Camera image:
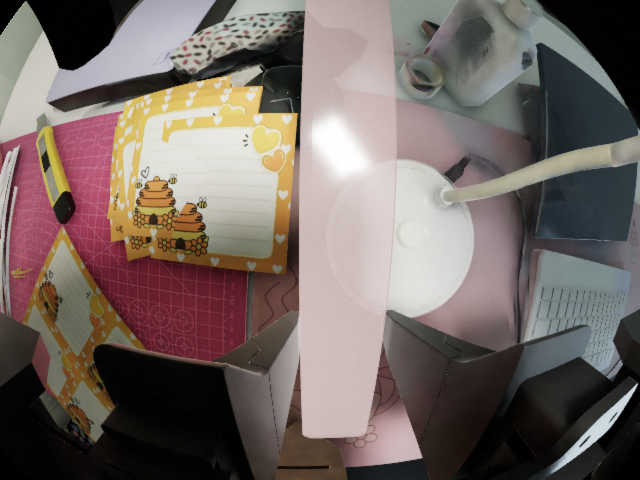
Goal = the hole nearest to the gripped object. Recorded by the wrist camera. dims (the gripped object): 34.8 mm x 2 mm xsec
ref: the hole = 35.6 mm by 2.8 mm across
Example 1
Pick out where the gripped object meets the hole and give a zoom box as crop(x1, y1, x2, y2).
crop(120, 190, 410, 480)
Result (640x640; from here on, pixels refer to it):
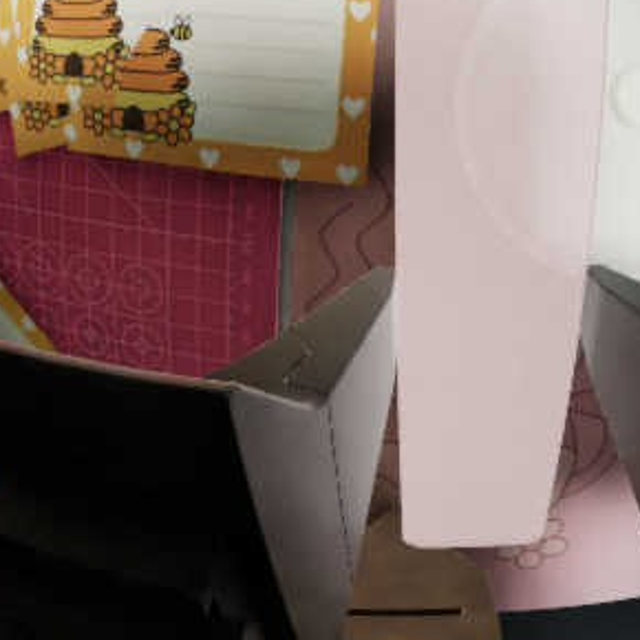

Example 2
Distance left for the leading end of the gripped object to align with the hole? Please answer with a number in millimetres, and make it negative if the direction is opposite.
19.8

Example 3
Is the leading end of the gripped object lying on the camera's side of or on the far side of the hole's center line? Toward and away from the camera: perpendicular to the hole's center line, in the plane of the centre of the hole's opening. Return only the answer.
Far side

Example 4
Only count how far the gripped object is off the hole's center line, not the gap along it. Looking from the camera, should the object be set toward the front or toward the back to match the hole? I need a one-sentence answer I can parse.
It should be set toward the front.

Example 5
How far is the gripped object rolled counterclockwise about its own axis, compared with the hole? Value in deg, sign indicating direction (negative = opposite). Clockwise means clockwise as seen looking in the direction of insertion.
-2

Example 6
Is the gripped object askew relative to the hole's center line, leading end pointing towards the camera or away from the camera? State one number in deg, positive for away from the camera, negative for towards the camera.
12

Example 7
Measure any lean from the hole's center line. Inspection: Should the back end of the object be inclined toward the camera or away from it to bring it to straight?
The back end should be inclined 12° away from the camera.
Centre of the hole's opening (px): (395, 613)
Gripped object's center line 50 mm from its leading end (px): (484, 403)
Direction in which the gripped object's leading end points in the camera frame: [-0.02, 0.98, 0.19]
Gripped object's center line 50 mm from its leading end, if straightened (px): (479, 377)
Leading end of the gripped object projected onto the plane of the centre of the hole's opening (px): (469, 607)
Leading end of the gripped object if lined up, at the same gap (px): (392, 549)
